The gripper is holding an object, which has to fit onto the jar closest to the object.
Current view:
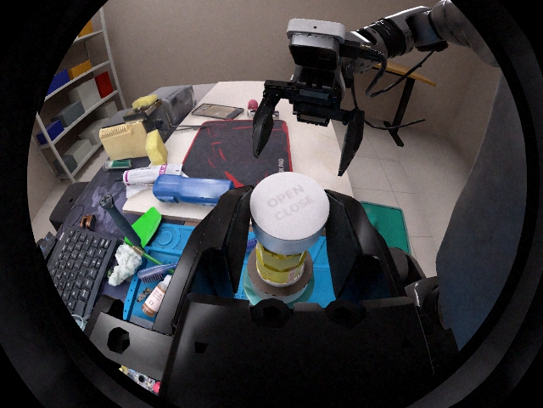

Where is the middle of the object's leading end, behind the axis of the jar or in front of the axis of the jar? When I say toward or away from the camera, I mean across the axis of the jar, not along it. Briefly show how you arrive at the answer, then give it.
Bottom at (287, 221), jar at (282, 237)
Gap along the axis ≈ 21.7 mm
Pushed straight on, it lands at (284, 243)
Its miss has a component of 6.3 px toward the viewer
Scale that way ≈ 1.48 px/mm
Offset = 6.3 / 1.48 = 4.3 mm
Answer: in front
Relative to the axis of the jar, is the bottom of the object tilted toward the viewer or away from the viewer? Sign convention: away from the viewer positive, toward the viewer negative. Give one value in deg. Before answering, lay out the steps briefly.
Bottom at (287, 221)
10 mm back along its center line: (288, 211)
If it were straight, that would be at (289, 208)
The difference has a component of 2.6 px toward the viewer
At about 1.73 px/mm, that's 2.6 / 1.73 = 1.5 mm
Its top leans asin(1.5 / 10) = 9° that way, so its bottom points away from the viewer
Answer: 9
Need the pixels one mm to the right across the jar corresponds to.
1.7
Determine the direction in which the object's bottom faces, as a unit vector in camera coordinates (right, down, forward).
[0.00, 0.53, 0.85]
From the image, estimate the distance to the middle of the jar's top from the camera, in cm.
12.3 cm
